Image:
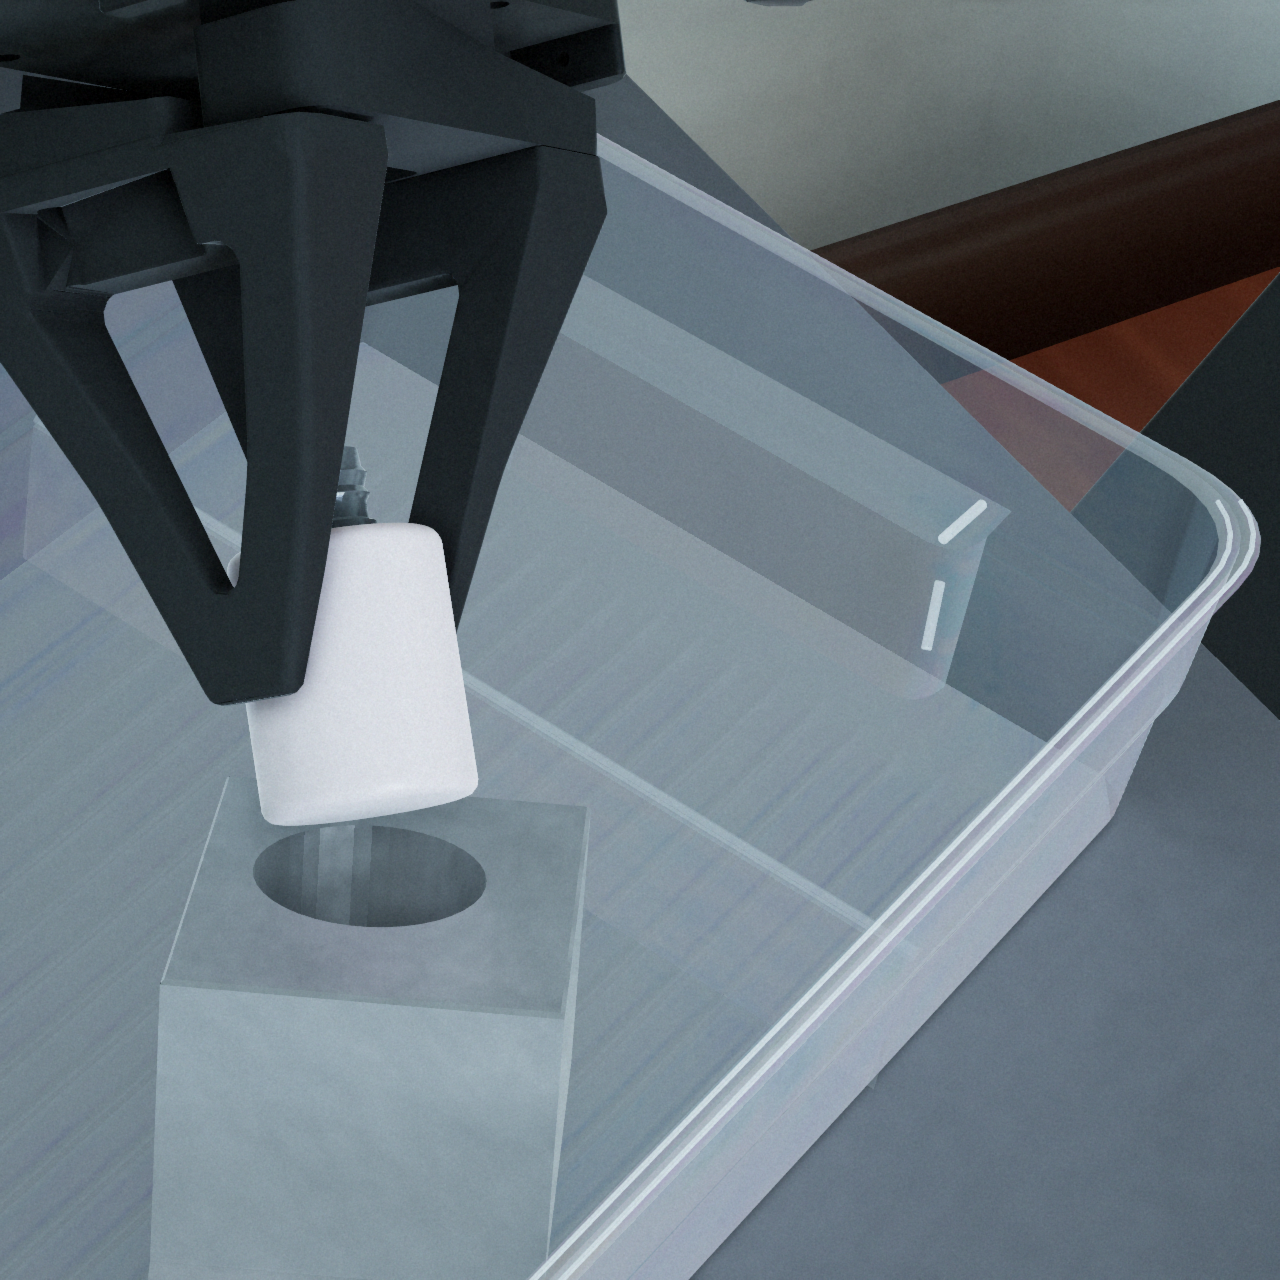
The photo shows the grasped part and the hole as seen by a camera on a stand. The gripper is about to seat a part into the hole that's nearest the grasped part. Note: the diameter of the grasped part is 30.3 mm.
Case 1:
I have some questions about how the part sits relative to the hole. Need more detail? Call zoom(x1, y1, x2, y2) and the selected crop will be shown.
zoom(50, 410, 590, 950)
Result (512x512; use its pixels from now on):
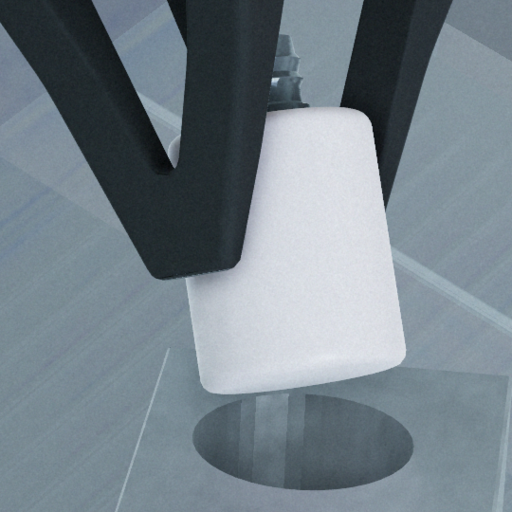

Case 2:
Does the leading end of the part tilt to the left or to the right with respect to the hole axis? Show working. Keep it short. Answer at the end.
Leading end at [305, 378]
30 mm back along its center line: [275, 178]
If it were straight, that would be at [316, 189]
The difference has a component of 41.7 px to the left
At about 6.89 px/mm, that's 41.7 / 6.89 = 6.1 mm
Its rear end leans asin(6.1 / 30) = 12° that way, so its leading end points to the right
Answer: right

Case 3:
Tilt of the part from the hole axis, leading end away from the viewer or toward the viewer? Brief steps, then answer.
If it were straight, the part would be seen about 65° from end-on
It's seen about 95° from end-on
Its rear end leans 95 - 65 = 30° away from the viewer, so its leading end points toward the viewer
Answer: toward

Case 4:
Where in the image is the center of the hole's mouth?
[303, 440]

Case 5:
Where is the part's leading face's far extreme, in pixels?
[316, 385]

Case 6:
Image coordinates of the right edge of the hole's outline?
[414, 446]

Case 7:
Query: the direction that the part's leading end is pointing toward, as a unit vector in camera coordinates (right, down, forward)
[0.15, 0.98, -0.11]

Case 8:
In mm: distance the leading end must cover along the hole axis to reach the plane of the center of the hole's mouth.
10.0 mm

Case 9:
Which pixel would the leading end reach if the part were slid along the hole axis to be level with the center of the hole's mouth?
[301, 440]

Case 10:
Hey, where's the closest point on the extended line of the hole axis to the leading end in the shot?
[306, 379]
